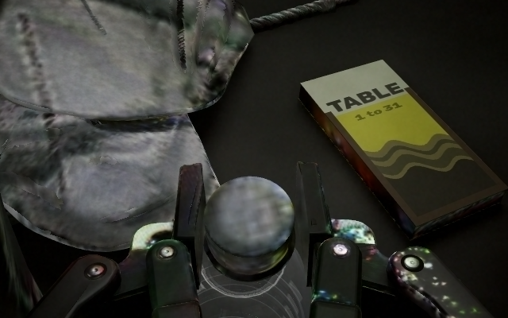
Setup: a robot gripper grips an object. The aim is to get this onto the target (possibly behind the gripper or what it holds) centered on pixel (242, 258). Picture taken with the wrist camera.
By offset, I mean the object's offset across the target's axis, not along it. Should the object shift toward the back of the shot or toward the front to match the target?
Toward the back
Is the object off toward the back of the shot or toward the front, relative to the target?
Toward the front
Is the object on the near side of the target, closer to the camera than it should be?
Yes
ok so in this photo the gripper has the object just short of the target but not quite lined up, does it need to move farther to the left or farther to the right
farther to the left
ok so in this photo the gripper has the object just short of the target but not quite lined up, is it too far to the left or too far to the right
too far to the right
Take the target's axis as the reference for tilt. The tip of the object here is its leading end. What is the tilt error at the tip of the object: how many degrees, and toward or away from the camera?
10° away from the camera
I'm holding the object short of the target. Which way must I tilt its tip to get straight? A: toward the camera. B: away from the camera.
A
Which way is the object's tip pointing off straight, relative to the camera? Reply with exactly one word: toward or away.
away
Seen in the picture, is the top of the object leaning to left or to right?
left
